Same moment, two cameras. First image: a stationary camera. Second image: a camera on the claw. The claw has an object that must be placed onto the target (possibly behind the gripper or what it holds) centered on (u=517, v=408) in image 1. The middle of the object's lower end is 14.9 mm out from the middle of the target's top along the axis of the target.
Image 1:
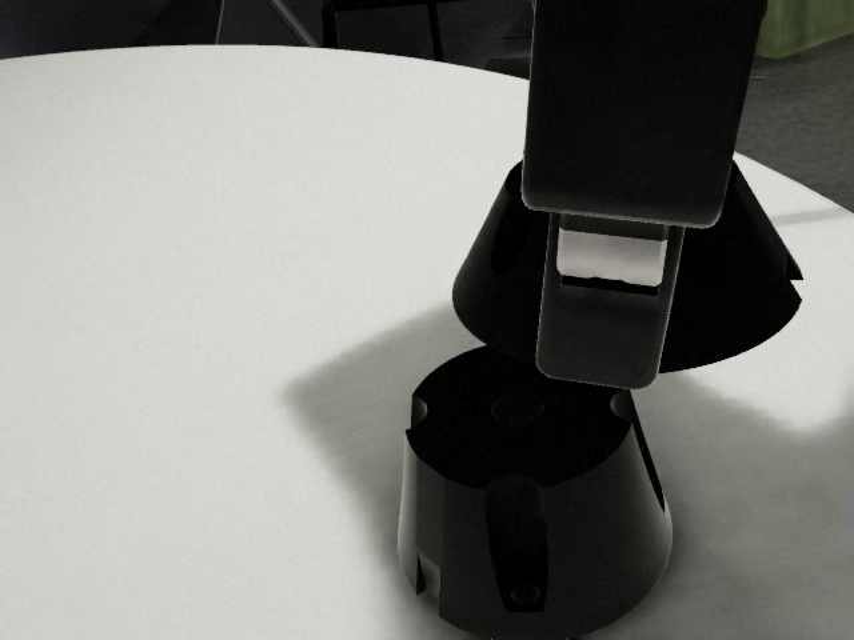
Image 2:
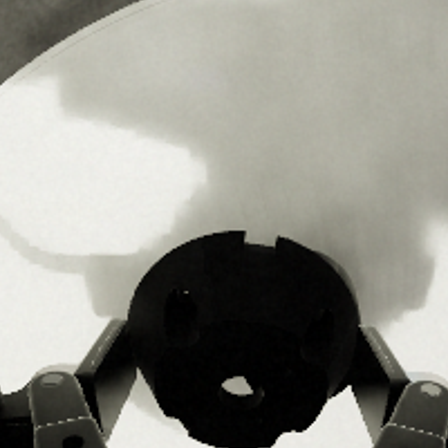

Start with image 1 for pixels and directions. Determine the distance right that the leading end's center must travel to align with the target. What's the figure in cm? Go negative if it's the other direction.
-2.4
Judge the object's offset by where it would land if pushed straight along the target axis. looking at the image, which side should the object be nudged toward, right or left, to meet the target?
left
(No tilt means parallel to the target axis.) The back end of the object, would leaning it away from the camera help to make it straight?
No
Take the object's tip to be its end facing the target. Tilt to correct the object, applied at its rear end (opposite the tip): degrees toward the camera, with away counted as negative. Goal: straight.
5°
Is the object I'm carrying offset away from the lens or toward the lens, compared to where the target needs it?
It's offset away from the lens.
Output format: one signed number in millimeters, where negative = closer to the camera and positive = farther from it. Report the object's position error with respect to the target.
22
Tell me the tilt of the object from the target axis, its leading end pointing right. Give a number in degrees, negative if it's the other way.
-1
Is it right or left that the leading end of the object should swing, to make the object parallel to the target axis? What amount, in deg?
right, 1°
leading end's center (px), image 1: (621, 280)
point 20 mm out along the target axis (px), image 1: (508, 331)
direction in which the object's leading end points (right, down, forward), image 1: [0.12, 0.86, 0.50]
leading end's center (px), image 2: (242, 342)
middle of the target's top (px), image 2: (306, 362)
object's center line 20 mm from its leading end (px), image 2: (241, 383)
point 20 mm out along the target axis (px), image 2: (317, 397)
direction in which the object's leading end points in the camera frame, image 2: [-0.02, -0.45, 0.90]
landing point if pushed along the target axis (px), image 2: (239, 317)
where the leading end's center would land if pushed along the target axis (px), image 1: (624, 335)
